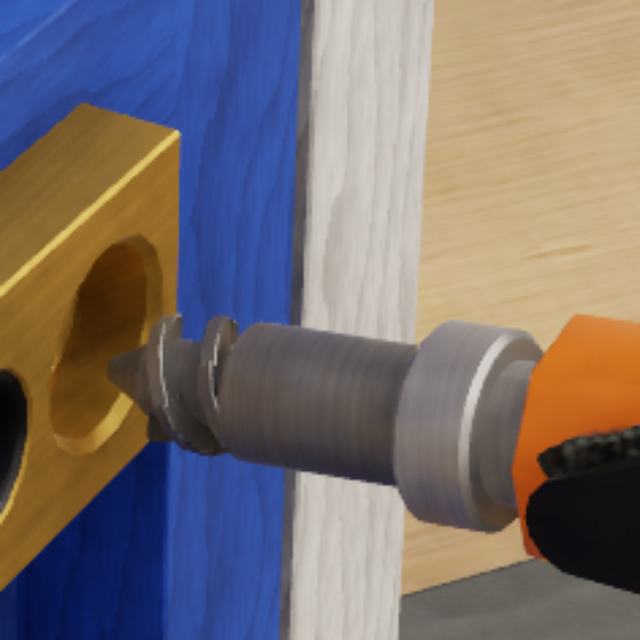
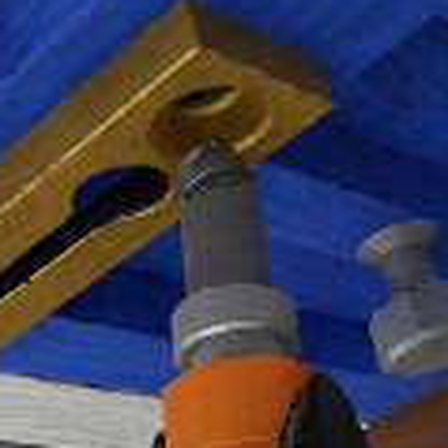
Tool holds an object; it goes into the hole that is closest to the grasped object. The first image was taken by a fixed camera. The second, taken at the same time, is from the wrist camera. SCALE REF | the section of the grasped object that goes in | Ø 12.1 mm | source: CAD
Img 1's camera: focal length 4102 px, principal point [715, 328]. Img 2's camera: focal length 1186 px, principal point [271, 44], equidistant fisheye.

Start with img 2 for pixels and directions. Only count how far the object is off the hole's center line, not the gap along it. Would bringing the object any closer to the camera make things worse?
No
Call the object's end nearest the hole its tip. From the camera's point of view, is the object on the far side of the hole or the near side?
The far side
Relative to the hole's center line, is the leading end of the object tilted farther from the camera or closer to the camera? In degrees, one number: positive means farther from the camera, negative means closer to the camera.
7.0
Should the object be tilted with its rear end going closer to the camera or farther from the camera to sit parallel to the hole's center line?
Farther
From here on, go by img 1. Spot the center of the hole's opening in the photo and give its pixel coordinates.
[103, 344]
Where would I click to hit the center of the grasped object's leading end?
[111, 369]
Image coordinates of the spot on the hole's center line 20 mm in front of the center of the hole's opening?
[312, 407]
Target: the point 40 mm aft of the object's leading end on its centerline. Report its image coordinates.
[531, 435]
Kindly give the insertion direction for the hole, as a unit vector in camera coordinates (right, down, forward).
[-0.92, -0.27, 0.27]
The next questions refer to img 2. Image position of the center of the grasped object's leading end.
[213, 138]
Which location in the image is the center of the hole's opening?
[210, 123]
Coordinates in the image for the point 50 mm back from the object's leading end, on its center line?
[248, 437]
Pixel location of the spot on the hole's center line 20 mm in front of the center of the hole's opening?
[241, 236]
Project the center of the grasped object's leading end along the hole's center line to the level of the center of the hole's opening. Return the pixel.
[211, 130]
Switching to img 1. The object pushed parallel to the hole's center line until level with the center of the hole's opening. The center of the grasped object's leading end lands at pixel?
[95, 364]
